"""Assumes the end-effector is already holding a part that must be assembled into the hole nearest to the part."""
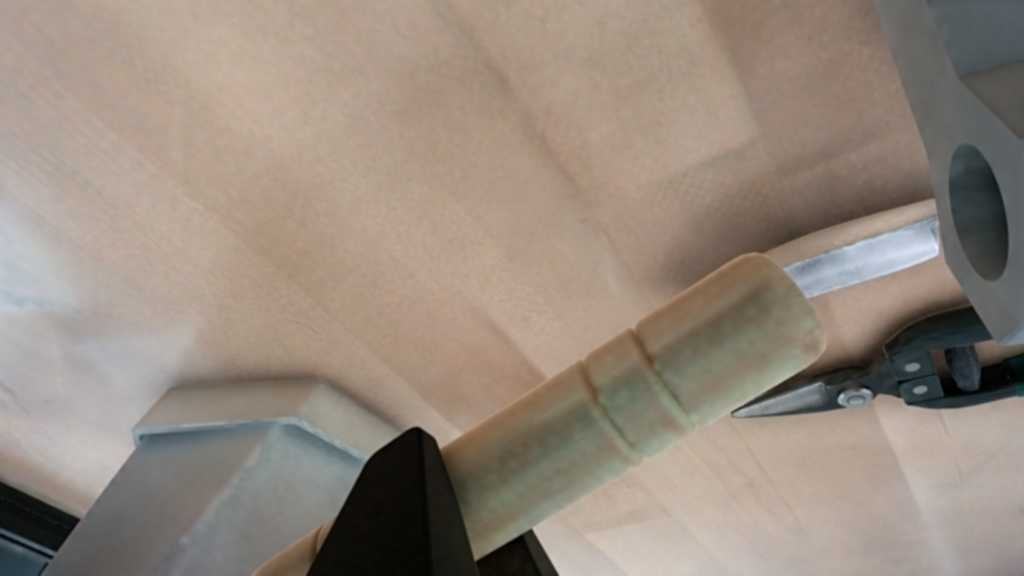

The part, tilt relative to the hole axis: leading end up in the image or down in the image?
up

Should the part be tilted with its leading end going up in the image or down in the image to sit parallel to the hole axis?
down

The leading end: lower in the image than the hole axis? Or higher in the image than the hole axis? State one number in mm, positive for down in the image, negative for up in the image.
6.1

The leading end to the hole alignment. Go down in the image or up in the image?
up

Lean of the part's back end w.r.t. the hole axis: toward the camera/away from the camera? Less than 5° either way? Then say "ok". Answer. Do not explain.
ok

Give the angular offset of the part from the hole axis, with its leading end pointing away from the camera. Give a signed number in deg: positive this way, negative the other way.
2

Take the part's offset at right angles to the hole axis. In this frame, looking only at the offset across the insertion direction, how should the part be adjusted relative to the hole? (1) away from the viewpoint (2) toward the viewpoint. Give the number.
1
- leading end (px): x=799, y=293
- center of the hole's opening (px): x=976, y=212
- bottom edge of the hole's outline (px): x=991, y=281
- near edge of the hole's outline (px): x=1004, y=204
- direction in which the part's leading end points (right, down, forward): [0.80, -0.56, -0.23]
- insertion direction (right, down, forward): [0.93, -0.19, -0.31]
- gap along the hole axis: 23.2 mm
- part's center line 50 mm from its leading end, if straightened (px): x=458, y=354
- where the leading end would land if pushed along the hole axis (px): x=1003, y=256
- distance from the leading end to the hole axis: 8.2 mm
